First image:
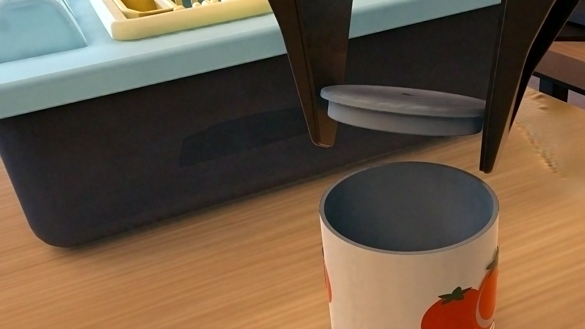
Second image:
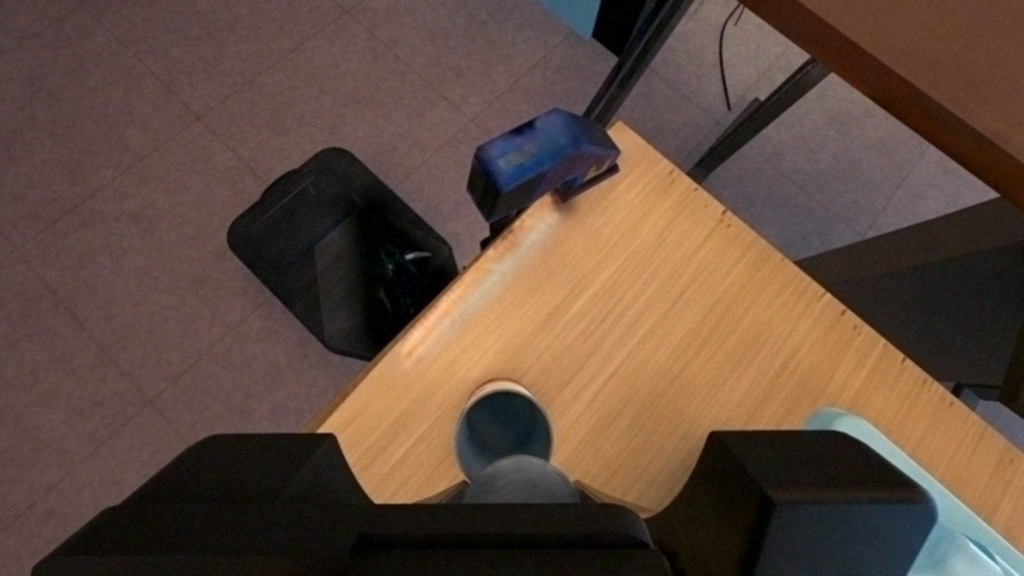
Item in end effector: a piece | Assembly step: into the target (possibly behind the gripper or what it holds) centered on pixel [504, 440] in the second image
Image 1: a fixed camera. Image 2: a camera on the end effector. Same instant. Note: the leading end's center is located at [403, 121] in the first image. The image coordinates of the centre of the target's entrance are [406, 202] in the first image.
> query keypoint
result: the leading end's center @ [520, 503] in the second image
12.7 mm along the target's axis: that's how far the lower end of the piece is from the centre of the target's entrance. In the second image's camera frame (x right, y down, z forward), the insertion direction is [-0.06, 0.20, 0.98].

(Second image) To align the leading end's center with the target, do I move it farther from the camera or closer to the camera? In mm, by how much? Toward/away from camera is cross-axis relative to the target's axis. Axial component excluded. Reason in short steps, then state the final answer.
The second image: leading end at [520, 503], target at [504, 440]
The first image: leading end at [403, 121], target at [406, 202]
Let g be the gap along the axis, d the offset away from the second image's camera, and s the offset to the right in the second image
s ≈ 2.7 mm
In the second image it looks 23.3 mm out along the axis: 0.24 g + 0.97 d - 0.03 s = 23.3
In the first image it looks 22.0 mm out along the axis: 0.85 g + 0.52 d + 0.06 s = 22.0
Solving: g = 12.9 mm, d = 20.9 mm
=> closer, 20.9 mm
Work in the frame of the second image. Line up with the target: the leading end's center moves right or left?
left
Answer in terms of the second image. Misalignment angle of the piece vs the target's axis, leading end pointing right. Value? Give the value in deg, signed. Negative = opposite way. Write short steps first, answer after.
Leading end at [520, 503]
10 mm back along its center line: [521, 524]
If it were straight, that would be at [523, 515]
The difference has a component of 3.1 px left
At about 2.75 px/mm, that's 3.1 / 2.75 = 1.1 mm
Its rear end leans asin(1.1 / 10) = 6° that way, so its leading end points right
=> 6
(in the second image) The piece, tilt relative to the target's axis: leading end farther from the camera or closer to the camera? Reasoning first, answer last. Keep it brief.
Leading end at [520, 503]
10 mm back along its center line: [521, 524]
If it were straight, that would be at [523, 515]
The difference has a component of 8.8 px farther from the camera
At about 3.04 px/mm, that's 8.8 / 3.04 = 2.9 mm
Its rear end leans asin(2.9 / 10) = 17° that way, so its leading end points closer to the camera
=> closer
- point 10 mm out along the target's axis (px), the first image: [405, 167]
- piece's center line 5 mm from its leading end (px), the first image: [405, 103]
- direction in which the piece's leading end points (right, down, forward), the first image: [-0.08, 0.97, 0.23]
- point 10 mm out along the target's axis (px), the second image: [504, 446]
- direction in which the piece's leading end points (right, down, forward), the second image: [0.01, -0.11, 0.99]
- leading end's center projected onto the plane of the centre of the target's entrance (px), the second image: [518, 490]
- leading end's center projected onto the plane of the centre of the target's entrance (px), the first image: [404, 162]
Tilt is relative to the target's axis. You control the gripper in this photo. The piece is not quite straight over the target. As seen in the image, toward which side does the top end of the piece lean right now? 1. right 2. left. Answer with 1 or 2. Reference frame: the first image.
1
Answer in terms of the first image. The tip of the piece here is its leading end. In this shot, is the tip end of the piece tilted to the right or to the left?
It's tilted to the left.
